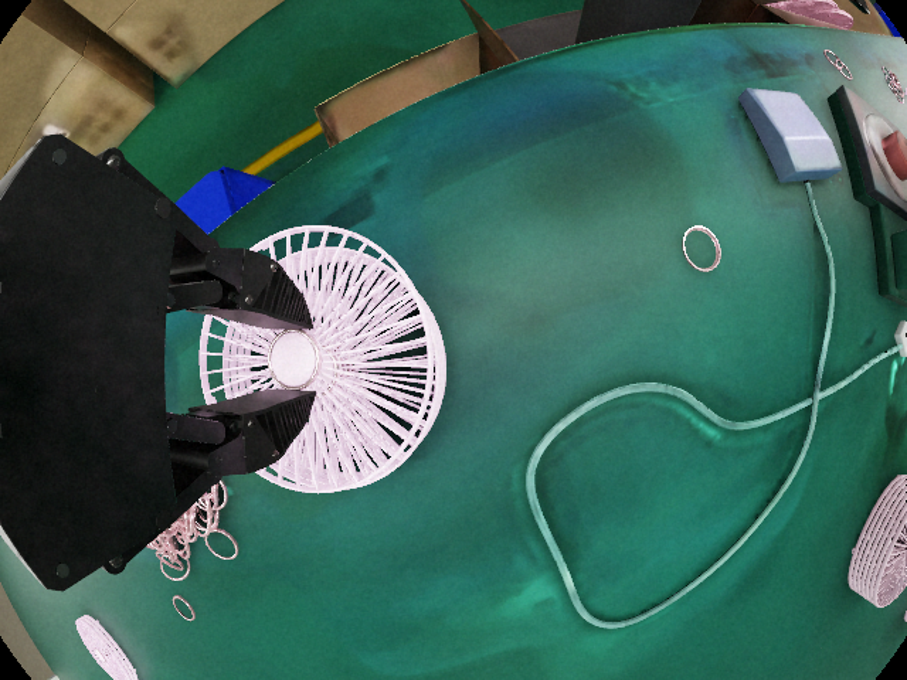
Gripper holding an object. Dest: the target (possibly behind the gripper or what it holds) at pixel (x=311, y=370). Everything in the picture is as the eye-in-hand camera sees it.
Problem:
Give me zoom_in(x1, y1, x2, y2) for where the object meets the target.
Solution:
zoom_in(180, 150, 540, 510)
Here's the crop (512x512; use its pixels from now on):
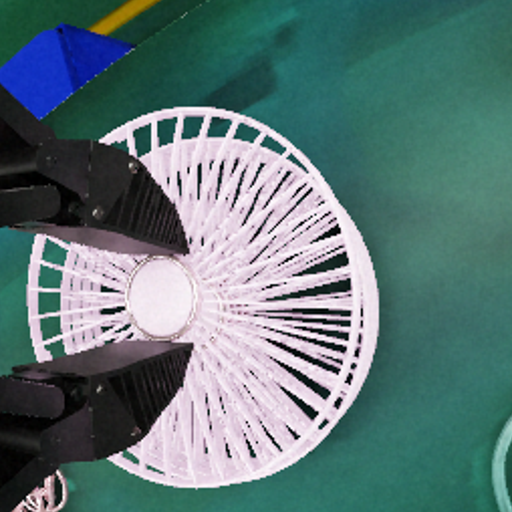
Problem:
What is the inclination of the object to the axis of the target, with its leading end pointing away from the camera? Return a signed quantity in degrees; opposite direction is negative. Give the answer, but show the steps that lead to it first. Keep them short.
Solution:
Leading end at (175, 297)
10 mm back along its center line: (162, 297)
If it were straight, that would be at (162, 298)
The difference has a component of 0.1 px toward the camera
At about 2.37 px/mm, that's 0.1 / 2.37 = 0.0 mm
Its rear end leans asin(0.0 / 10) = 0° that way
So: 0
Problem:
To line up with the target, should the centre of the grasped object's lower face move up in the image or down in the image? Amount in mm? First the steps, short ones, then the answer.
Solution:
Leading end at (175, 297), target at (187, 313)
Gap along the axis ≈ 9.2 mm
Pushed straight on, it lands at (186, 297)
Its miss has a component of 16.1 px up in the image
Scale that way ≈ 2.59 px/mm
Offset = 16.1 / 2.59 = 6.2 mm
So: Down, 6.2 mm
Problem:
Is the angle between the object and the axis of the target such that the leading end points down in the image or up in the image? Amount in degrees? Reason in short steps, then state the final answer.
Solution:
Leading end at (175, 297)
10 mm back along its center line: (162, 297)
If it were straight, that would be at (162, 298)
The difference has a component of 0.3 px up in the image
At about 2.83 px/mm, that's 0.3 / 2.83 = 0.1 mm
Its rear end leans asin(0.1 / 10) = 1° that way, so its leading end points down in the image
So: Down, 1°
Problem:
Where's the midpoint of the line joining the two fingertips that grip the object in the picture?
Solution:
(159, 298)
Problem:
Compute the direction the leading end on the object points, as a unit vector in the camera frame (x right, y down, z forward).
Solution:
[0.10, 0.04, 0.99]
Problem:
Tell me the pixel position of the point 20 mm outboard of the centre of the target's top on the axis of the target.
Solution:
(162, 315)
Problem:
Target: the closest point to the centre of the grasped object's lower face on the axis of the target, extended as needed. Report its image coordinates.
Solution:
(176, 314)
